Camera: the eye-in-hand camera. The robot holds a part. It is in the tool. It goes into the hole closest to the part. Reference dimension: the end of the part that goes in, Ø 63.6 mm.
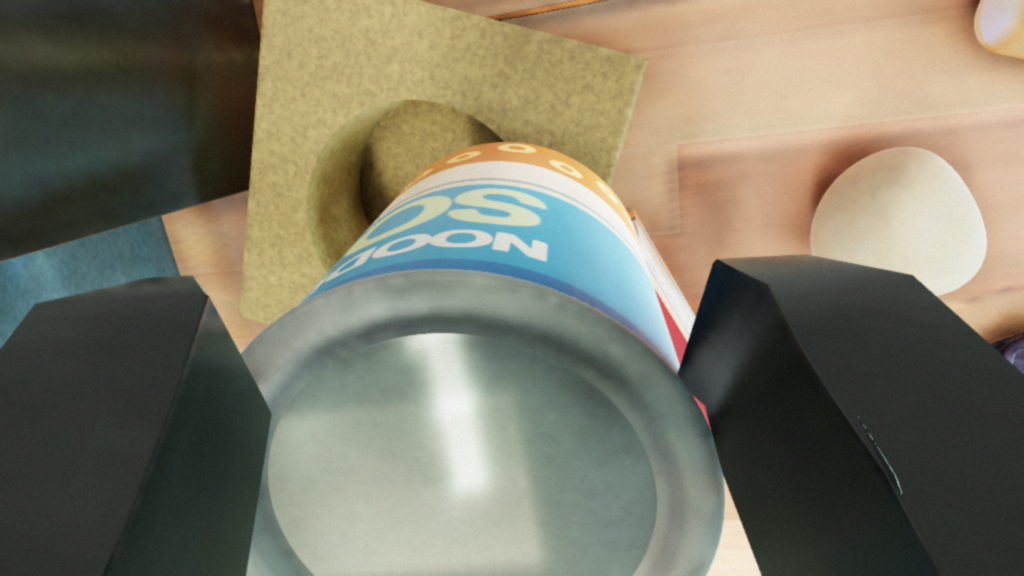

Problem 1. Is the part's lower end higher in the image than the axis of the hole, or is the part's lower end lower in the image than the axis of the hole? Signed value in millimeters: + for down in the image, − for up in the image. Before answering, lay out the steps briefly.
Leading end at (508, 274), hole at (419, 223)
Gap along the axis ≈ 20.2 mm
Pushed straight in, it lands at (519, 249)
Its miss has a component of 22.2 px down in the image
Scale that way ≈ 3.52 px/mm
Offset = 22.2 / 3.52 = 6.3 mm
Answer: 6.3
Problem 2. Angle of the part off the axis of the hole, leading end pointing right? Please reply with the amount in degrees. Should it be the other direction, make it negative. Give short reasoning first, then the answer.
Leading end at (508, 274)
50 mm back along its center line: (484, 384)
If it were straight, that would be at (463, 370)
The difference has a component of 21.4 px right
At about 5.79 px/mm, that's 21.4 / 5.79 = 3.7 mm
Its rear end leans asin(3.7 / 50) = 4° that way, so its leading end points left
Answer: -4
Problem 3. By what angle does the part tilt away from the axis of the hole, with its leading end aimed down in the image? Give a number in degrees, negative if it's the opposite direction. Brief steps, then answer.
Leading end at (508, 274)
50 mm back along its center line: (484, 384)
If it were straight, that would be at (463, 370)
The difference has a component of 12.9 px down in the image
At about 5.22 px/mm, that's 12.9 / 5.22 = 2.5 mm
Its rear end leans asin(2.5 / 50) = 3° that way, so its leading end points up in the image
Answer: -3
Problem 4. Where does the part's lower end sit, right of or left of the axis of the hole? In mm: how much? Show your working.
Leading end at (508, 274), hole at (419, 223)
Gap along the axis ≈ 20.2 mm
Pushed straight in, it lands at (519, 249)
Its miss has a component of 99.9 px right
Scale that way ≈ 3.58 px/mm
Offset = 99.9 / 3.58 = 27.9 mm
Answer: right, 27.9 mm
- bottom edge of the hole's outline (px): (425, 331)
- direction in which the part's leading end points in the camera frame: [0.08, -0.40, 0.91]
